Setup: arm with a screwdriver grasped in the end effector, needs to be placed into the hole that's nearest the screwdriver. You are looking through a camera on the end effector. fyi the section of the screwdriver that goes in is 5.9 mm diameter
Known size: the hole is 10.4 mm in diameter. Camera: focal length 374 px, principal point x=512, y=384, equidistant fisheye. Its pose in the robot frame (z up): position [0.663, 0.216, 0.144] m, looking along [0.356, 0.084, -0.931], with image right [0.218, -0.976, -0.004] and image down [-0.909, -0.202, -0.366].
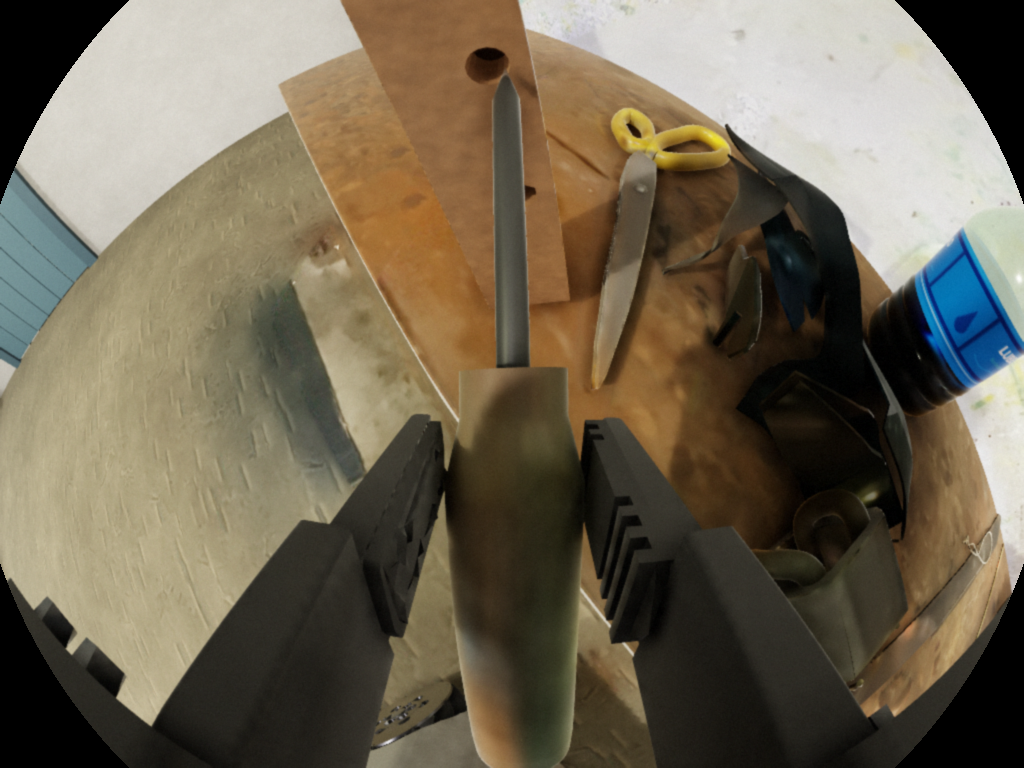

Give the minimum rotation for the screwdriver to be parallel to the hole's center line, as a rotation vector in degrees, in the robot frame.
[-5, 21, -1]
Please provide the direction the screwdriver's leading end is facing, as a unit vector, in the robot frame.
[0.90, 0.23, 0.36]
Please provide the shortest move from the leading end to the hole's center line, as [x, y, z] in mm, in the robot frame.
[-1.0, 4.0, 0.3]
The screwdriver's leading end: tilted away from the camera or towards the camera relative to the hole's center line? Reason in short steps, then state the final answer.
Leading end at x=505, y=67
50 mm back along its center line: x=511, y=252
If it were straight, that would be at x=505, y=186
The difference has a component of 79.0 px away from the camera
At about 4.37 px/mm, that's 79.0 / 4.37 = 18.1 mm
Its rear end leans asin(18.1 / 50) = 21° that way, so its leading end points towards the camera
=> towards
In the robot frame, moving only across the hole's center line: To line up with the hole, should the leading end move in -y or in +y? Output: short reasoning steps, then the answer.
Move right ≈ -4.1 mm, along [0.23, -0.97, -0.08]
Move away from the camera ≈ 0.0 mm, along [-0.02, 0.07, -1.00]
y: -4.1 × -0.97 + 0.0 × 0.07 = 4.0 mm
=> +y
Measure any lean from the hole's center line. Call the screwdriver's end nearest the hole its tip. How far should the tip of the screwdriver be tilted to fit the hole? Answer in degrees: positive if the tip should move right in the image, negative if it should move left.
+3°
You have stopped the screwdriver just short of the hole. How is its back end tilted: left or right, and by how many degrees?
Right, 3°
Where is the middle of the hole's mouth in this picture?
x=487, y=66
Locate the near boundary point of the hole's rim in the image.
x=488, y=47
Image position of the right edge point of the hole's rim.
x=510, y=67
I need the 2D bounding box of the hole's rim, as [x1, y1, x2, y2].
[465, 47, 509, 84]
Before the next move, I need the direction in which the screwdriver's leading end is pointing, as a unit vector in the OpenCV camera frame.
[-0.03, -1.00, 0.00]
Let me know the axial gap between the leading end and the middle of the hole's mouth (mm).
0.2 mm
